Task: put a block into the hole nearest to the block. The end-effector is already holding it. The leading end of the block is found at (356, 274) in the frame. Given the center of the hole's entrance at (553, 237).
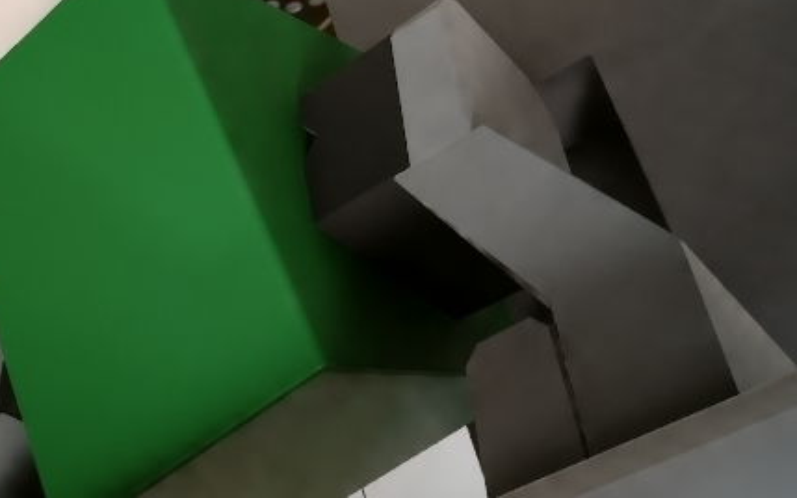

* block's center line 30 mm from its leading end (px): (157, 237)

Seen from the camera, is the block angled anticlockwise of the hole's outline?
Yes
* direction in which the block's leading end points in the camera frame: [0.52, 0.16, 0.84]

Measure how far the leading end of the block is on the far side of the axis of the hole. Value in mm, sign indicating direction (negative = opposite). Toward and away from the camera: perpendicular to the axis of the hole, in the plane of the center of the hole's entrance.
5.2

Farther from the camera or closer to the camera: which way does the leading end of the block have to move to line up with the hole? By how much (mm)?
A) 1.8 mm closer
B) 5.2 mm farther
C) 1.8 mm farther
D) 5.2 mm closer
D

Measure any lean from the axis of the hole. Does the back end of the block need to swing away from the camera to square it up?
Yes
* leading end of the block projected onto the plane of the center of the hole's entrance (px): (489, 309)

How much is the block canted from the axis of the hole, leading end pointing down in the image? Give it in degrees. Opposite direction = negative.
-2

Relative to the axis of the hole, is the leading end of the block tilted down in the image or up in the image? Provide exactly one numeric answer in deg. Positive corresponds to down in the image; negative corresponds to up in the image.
-2

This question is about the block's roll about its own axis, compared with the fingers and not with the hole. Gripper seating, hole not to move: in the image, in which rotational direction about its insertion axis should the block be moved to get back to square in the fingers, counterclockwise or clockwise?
Clockwise

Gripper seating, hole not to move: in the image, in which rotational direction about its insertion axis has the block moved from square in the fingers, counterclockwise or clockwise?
Counterclockwise

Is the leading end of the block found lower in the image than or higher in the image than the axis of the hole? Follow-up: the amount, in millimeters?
lower, 11.1 mm
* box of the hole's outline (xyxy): [418, 53, 720, 428]
